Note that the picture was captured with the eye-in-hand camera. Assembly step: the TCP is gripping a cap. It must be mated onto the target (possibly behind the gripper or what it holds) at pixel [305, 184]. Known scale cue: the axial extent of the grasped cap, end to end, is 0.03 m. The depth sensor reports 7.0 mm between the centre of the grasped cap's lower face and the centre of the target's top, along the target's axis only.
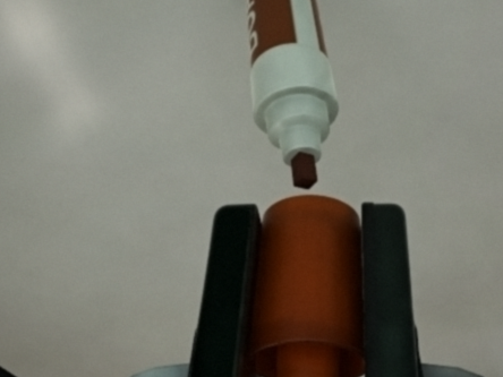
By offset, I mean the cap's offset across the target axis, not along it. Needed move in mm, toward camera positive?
2.0 mm

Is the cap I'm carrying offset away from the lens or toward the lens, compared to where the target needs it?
It's offset away from the lens.

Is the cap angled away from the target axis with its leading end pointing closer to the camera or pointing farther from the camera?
Farther

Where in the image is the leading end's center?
(311, 221)

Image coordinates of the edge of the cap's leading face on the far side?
(314, 246)

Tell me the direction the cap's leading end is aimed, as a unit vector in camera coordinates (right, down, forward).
[0.02, -0.73, 0.68]

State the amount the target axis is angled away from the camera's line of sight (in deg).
58°

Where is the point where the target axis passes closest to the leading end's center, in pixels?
(310, 216)

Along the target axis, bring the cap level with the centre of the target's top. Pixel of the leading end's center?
(306, 189)
